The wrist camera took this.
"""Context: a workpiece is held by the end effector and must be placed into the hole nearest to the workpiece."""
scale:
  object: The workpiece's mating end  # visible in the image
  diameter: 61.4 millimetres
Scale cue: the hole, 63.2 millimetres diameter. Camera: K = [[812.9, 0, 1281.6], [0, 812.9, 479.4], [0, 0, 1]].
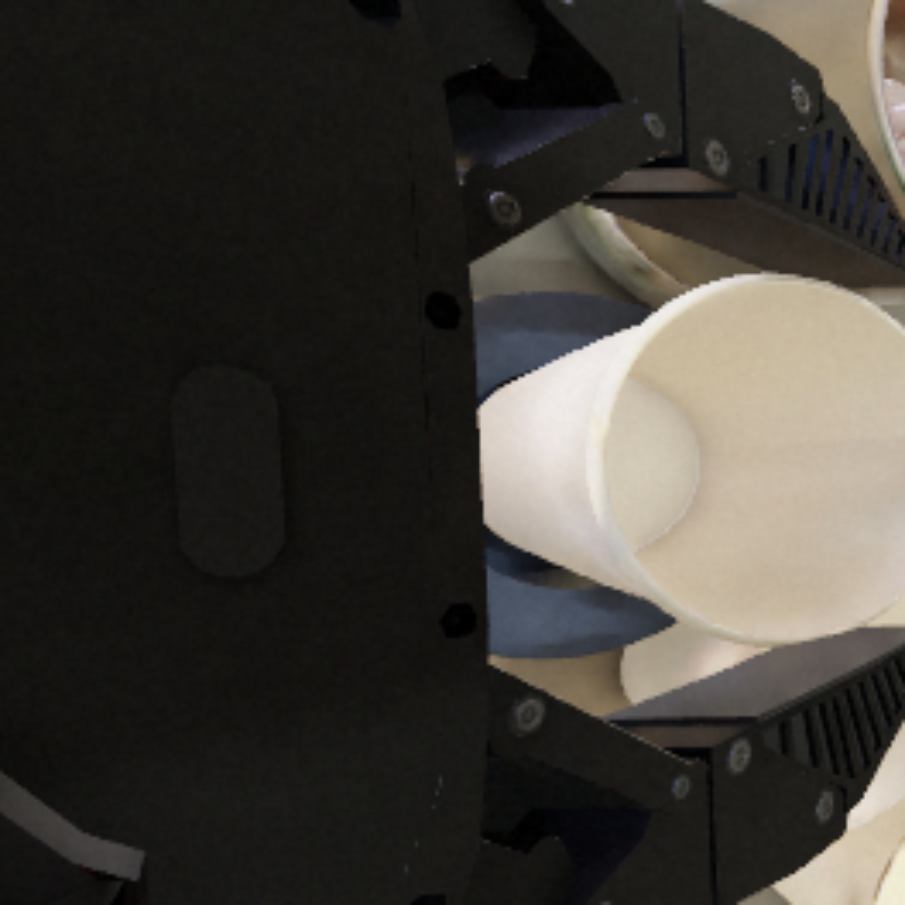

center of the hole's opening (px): (590, 477)
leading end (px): (586, 464)
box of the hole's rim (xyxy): [436, 364, 711, 589]
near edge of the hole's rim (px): (438, 457)
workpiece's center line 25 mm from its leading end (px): (634, 463)
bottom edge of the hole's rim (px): (565, 589)
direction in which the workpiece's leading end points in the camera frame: [-0.89, 0.00, 0.46]
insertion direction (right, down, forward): [-0.89, -0.07, 0.46]
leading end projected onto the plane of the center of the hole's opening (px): (572, 462)
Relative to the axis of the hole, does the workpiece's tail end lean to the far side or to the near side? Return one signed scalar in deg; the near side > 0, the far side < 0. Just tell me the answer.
+1
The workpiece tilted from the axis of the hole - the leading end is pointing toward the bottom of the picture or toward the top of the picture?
down
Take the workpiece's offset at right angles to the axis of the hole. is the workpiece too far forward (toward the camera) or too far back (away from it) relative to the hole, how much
too far forward, 5.0 mm
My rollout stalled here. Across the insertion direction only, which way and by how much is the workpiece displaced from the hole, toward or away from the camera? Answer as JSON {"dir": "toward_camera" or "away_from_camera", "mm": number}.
{"dir": "toward_camera", "mm": 5.0}
